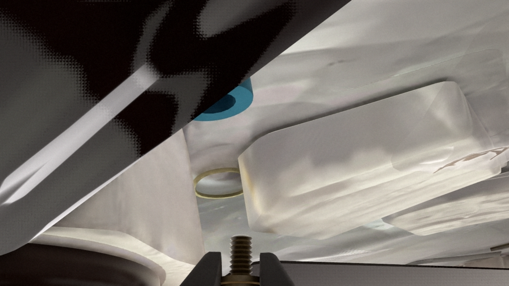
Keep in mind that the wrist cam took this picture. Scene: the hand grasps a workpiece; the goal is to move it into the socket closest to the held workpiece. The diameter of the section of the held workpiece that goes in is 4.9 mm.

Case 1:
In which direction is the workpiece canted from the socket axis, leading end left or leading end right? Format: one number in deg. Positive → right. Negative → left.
10
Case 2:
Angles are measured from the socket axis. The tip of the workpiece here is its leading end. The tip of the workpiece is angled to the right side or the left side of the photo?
It is angled to the right side.
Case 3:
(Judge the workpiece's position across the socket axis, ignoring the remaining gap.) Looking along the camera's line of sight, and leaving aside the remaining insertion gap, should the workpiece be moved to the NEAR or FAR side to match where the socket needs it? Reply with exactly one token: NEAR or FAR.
NEAR
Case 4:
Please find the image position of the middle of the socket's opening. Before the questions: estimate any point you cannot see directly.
[214, 103]
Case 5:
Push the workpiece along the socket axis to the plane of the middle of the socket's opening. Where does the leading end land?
[222, 114]
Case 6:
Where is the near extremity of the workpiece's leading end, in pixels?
[240, 233]
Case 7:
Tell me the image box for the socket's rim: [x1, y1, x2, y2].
[192, 93, 235, 113]
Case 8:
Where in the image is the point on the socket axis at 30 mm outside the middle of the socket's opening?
[233, 232]
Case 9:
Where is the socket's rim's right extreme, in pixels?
[236, 100]
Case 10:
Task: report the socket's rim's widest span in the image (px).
43 px
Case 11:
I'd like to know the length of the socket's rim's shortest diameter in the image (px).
20 px
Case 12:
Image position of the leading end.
[241, 236]
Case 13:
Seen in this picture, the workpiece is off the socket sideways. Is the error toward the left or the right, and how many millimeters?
Toward the right, 1 mm
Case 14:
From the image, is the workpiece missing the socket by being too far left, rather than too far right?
No
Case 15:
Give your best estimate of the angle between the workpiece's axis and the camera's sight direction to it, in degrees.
77 degrees
